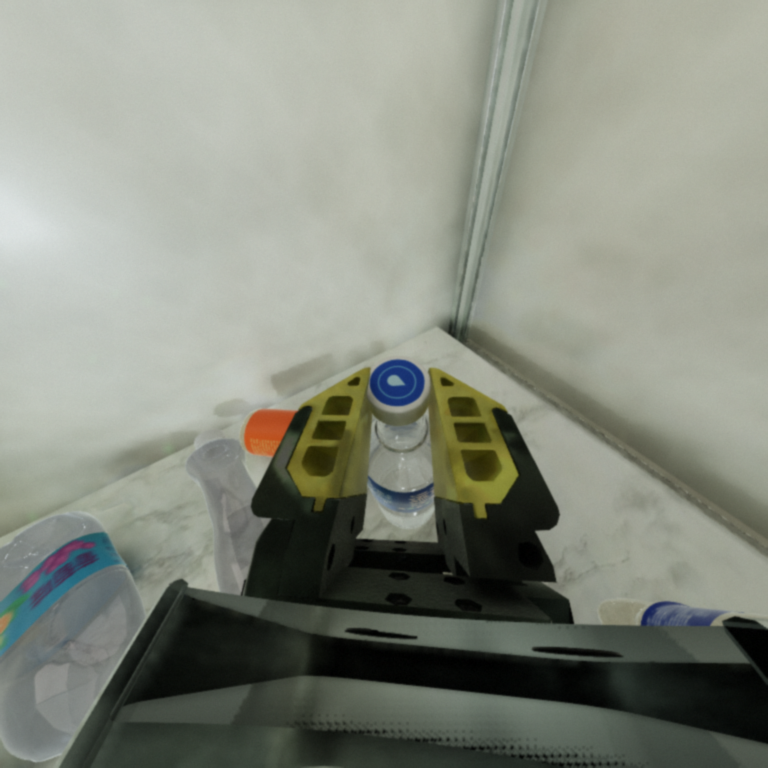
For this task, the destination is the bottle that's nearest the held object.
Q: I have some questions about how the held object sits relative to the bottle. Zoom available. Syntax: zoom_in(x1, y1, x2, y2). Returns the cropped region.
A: zoom_in(350, 360, 470, 480)
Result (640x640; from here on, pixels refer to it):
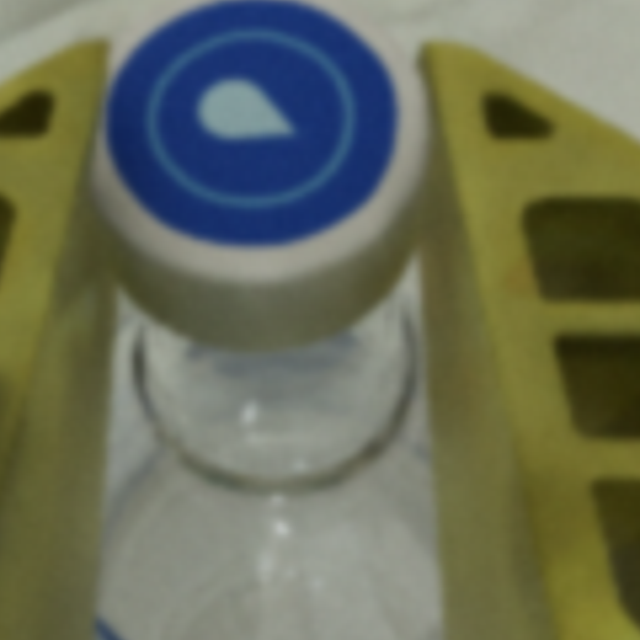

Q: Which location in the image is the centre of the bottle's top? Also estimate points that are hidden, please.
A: [267, 280]

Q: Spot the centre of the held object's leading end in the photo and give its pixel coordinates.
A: [256, 198]

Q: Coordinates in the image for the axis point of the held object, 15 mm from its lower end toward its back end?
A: [250, 116]

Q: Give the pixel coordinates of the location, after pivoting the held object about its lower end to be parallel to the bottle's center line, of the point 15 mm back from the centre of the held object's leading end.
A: [247, 92]

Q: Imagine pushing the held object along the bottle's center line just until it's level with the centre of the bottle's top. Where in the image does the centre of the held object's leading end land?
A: [261, 258]

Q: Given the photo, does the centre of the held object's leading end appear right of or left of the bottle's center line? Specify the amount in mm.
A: left, 0.4 mm

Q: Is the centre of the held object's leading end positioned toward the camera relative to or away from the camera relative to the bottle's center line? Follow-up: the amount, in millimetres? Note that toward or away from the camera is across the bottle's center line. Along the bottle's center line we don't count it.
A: away, 2.7 mm

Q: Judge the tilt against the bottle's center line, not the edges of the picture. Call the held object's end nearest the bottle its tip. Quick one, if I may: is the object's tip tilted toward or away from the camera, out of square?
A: Away

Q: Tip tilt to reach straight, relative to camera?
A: 10° toward the camera.
